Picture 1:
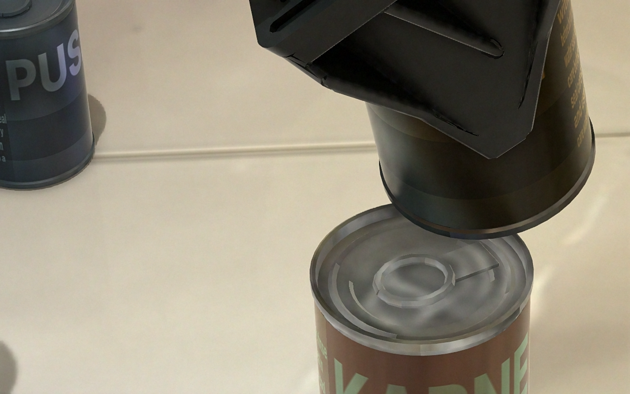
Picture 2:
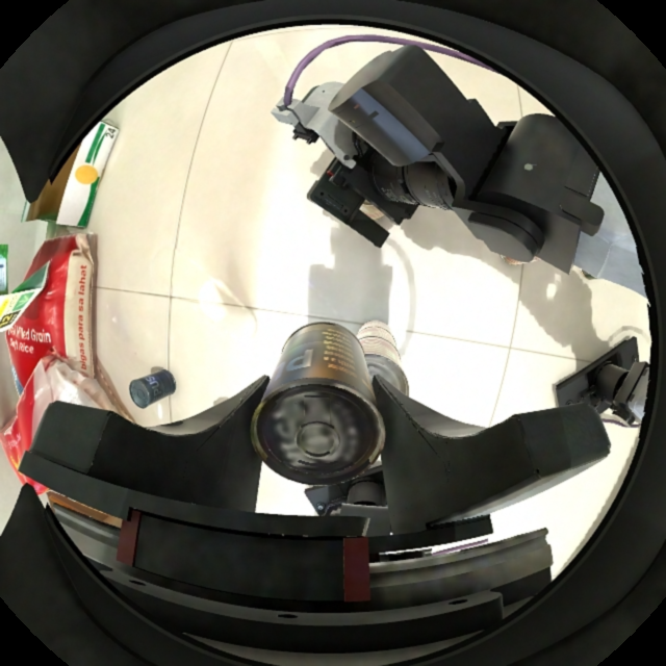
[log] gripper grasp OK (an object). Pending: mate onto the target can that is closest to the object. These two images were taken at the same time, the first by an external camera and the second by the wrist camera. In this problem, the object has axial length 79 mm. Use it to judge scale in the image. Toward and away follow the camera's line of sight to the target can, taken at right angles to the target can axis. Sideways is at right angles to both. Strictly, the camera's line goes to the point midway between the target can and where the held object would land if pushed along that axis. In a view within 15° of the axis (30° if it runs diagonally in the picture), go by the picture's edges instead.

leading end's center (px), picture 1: [487, 156]
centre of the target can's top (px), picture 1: [421, 268]
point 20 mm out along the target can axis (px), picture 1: [420, 203]
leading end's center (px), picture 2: [323, 362]
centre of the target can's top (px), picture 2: [369, 393]
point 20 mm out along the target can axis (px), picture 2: [367, 404]
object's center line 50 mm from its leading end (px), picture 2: [320, 403]
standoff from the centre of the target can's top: 8 mm
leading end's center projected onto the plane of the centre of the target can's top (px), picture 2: [325, 359]
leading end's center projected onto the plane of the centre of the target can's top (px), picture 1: [487, 183]
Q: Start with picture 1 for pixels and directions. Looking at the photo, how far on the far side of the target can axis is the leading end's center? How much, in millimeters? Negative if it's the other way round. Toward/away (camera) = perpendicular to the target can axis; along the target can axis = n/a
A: 33
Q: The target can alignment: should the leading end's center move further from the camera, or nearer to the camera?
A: nearer
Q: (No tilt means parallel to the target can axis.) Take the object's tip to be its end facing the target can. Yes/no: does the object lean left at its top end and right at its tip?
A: yes
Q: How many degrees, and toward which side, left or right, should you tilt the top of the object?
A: 8 degrees, right
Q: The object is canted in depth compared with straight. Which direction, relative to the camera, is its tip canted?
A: Away from the camera
